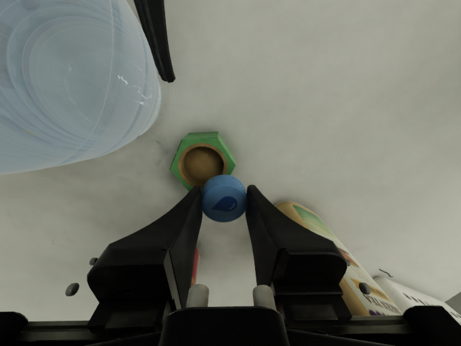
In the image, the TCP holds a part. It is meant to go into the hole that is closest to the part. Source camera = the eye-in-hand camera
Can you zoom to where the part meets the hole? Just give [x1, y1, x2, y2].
[130, 90, 290, 250]
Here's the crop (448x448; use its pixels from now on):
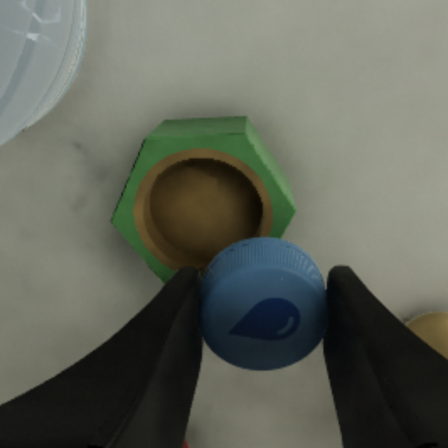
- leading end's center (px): [262, 291]
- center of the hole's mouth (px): [204, 216]
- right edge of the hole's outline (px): [263, 222]
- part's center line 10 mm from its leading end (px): [264, 314]
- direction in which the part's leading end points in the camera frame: [-0.06, -0.43, 0.90]
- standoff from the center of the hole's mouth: 14 mm
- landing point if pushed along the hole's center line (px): [261, 267]

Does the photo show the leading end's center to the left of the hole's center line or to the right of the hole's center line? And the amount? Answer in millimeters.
17 mm right

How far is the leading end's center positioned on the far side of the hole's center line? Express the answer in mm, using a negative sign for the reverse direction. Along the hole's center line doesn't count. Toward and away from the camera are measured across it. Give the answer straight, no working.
+14

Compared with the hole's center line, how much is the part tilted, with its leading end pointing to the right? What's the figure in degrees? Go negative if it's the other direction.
-1

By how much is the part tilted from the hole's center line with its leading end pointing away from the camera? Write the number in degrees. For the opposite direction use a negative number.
-3
